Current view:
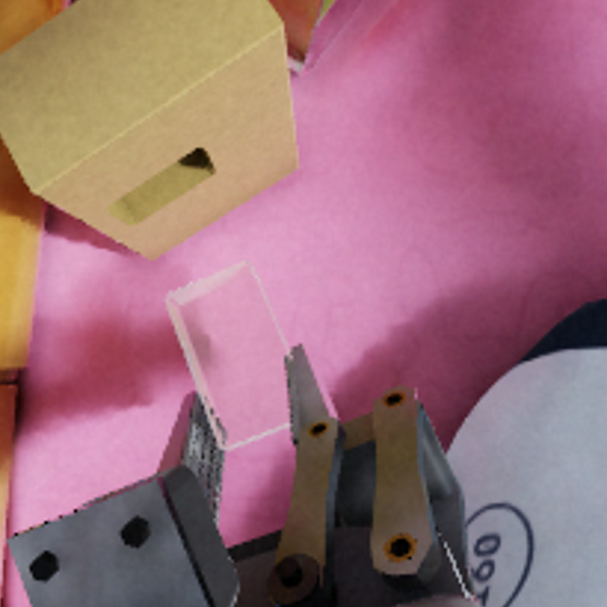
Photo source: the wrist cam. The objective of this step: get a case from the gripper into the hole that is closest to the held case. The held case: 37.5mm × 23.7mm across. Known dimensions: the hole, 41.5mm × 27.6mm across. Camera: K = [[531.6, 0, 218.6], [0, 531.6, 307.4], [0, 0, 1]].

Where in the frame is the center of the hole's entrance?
(163, 189)

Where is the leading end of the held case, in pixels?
(210, 282)

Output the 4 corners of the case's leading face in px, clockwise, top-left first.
(160, 293), (248, 254), (255, 271), (176, 306)

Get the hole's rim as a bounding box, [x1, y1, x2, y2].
[103, 143, 218, 228]

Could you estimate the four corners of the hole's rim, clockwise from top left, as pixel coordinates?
(103, 209), (202, 143), (218, 171), (130, 228)

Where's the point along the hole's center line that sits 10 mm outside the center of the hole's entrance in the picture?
(176, 211)

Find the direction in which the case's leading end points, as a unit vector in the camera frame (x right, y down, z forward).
[-0.36, -0.89, 0.27]

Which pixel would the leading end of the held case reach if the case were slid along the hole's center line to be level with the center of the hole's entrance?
(169, 212)

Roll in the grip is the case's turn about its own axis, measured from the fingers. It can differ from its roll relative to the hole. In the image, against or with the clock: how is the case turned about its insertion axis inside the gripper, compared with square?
with the clock

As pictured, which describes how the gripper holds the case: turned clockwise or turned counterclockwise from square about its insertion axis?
It's held turned clockwise from square.

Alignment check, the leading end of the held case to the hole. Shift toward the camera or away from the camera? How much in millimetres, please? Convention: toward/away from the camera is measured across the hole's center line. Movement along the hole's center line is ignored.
Can't tell exactly from this view: probably between 31 mm toward and 19 mm toward. A closer look or another angle would help.

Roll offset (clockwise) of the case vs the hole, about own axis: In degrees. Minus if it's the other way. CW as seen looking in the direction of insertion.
3

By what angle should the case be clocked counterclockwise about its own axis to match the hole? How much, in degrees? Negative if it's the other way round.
3

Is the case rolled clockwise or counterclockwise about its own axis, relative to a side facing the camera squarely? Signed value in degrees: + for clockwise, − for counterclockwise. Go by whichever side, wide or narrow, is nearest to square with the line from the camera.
-5

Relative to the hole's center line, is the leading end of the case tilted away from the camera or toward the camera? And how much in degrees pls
Away, 6°
